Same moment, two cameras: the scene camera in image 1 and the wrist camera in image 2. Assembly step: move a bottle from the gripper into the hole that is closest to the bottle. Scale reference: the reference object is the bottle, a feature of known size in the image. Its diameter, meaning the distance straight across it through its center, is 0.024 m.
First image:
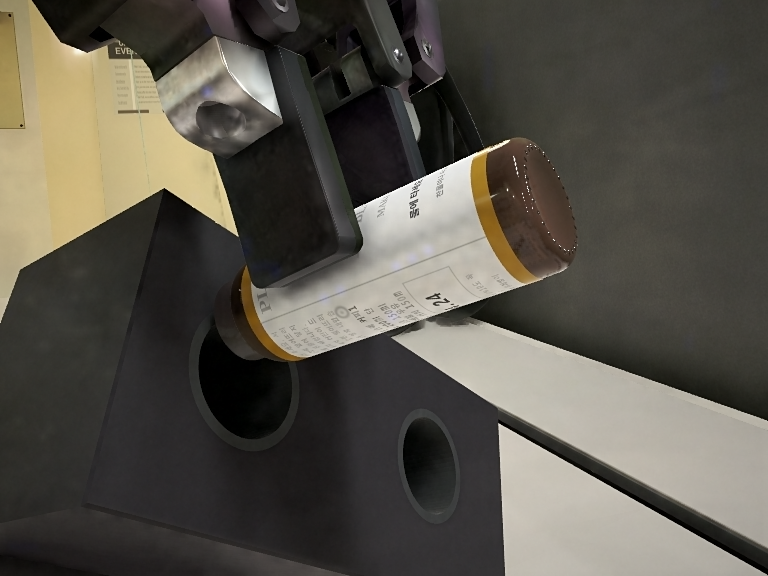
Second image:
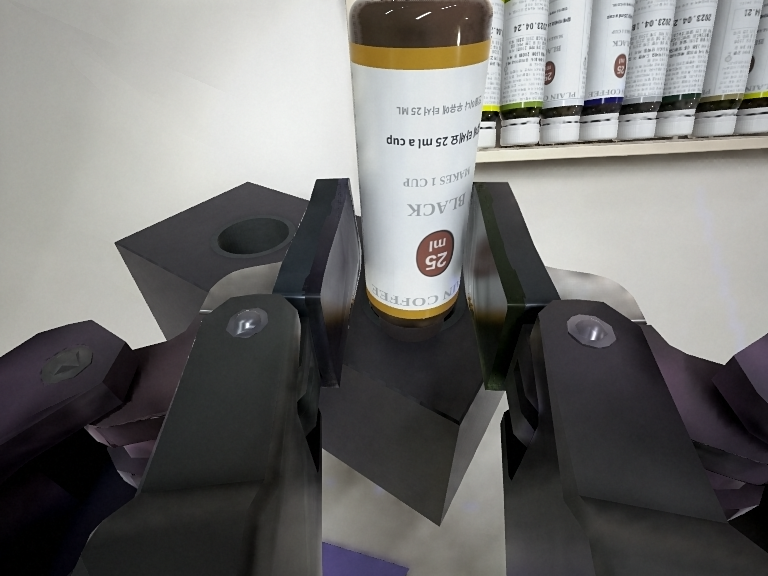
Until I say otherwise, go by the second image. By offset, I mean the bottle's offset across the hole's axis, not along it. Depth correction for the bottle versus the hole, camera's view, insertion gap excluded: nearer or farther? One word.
farther

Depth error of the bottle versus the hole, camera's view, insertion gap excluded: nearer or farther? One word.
nearer

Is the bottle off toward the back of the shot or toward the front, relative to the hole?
Toward the front
